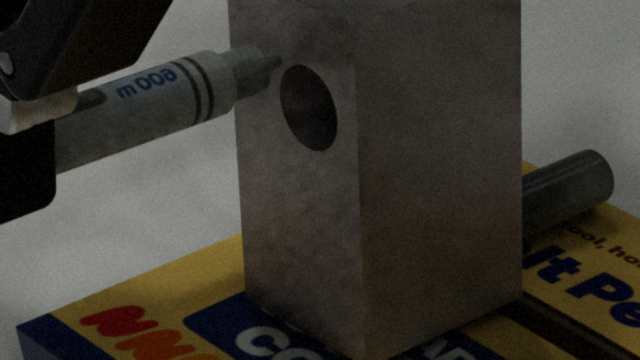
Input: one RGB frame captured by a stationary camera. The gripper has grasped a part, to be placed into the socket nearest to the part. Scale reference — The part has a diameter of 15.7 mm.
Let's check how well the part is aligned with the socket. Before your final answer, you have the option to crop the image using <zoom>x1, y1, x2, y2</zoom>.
<zoom>100, 0, 450, 350</zoom>
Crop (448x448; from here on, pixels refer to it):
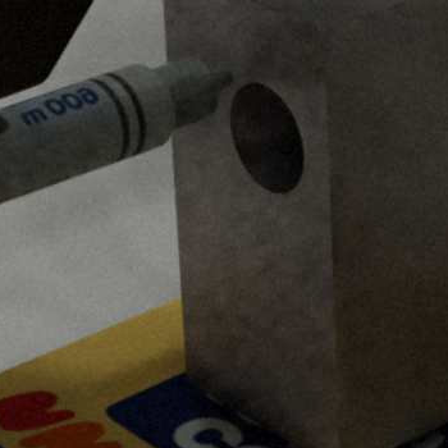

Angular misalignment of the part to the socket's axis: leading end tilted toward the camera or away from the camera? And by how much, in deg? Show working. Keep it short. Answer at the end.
Leading end at (230, 76)
30 mm back along its center line: (102, 120)
If it were straight, that would be at (100, 122)
The difference has a component of 2.3 px toward the camera
At about 2.96 px/mm, that's 2.3 / 2.96 = 0.8 mm
Its back end leans asin(0.8 / 30) = 2° that way, so its leading end points away from the camera
So: 2 degrees away

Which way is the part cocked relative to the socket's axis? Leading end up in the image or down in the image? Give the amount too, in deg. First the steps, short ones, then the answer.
Leading end at (230, 76)
30 mm back along its center line: (102, 120)
If it were straight, that would be at (100, 122)
The difference has a component of 1.4 px up in the image
At about 5.62 px/mm, that's 1.4 / 5.62 = 0.2 mm
Its back end leans asin(0.2 / 30) = 0° that way
So: 0 degrees

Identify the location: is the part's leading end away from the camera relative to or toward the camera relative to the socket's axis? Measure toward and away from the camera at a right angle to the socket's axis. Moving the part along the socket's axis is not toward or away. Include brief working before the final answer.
Leading end at (230, 76), socket at (266, 138)
Gap along the axis ≈ 1.6 mm
Pushed straight in, it lands at (237, 73)
Its miss has a component of 4.9 px away from the camera
Scale that way ≈ 3.08 px/mm
Offset = 4.9 / 3.08 = 1.6 mm
So: away
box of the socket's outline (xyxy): [230, 82, 303, 193]
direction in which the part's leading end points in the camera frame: [0.76, -0.29, 0.58]
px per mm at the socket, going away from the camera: 3.1
